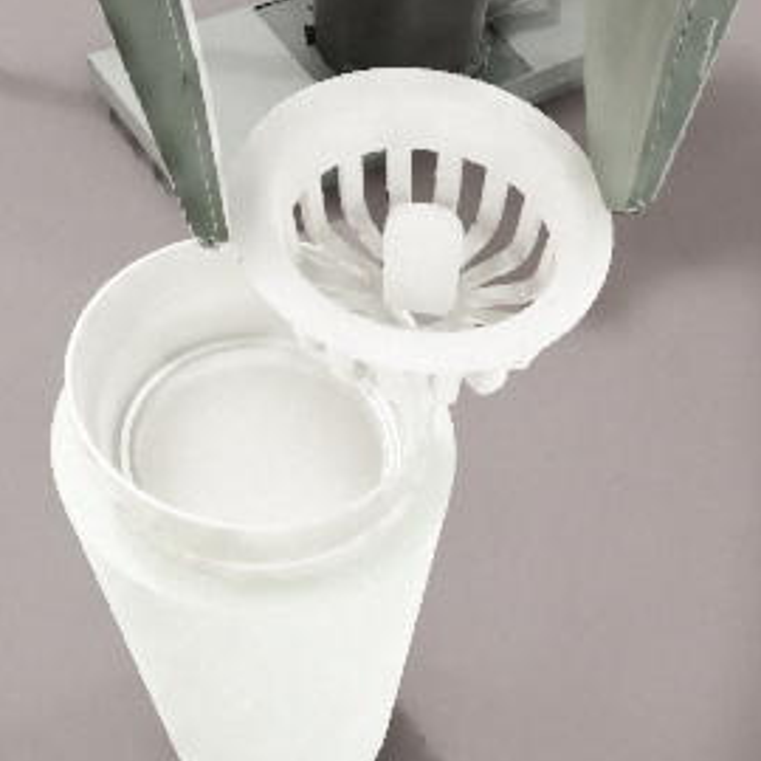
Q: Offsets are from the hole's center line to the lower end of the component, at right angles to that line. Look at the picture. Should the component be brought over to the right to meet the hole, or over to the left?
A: left

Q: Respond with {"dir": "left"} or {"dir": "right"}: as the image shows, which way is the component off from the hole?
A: {"dir": "right"}

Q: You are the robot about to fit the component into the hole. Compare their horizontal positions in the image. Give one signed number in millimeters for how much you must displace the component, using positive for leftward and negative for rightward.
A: +20.5 mm

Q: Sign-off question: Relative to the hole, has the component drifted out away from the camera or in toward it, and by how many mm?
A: In toward the camera, 2.1 mm

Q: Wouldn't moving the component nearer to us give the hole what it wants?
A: No

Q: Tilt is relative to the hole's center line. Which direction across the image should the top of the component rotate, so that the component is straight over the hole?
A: Right

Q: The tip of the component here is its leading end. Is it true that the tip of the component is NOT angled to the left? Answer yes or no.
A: yes
